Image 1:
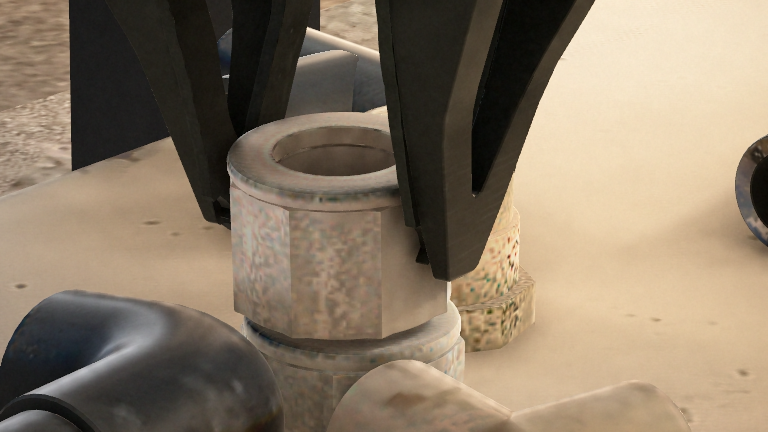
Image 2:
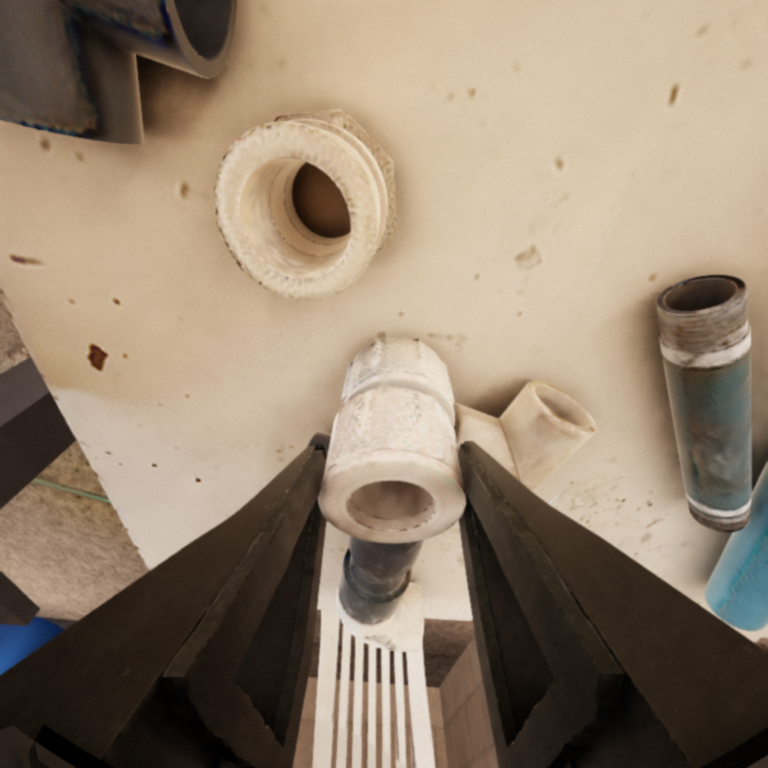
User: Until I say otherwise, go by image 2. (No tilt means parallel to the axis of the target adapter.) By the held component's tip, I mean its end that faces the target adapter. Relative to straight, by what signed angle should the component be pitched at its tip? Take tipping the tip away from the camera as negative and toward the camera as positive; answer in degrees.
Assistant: -3.4°
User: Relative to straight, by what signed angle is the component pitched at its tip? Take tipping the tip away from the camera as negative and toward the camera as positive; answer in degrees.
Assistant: +3.4°
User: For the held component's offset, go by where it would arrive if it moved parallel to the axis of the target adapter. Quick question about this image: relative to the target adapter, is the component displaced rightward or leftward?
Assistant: It's displaced leftward.
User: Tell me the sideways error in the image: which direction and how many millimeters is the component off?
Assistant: Left, 1.7 mm
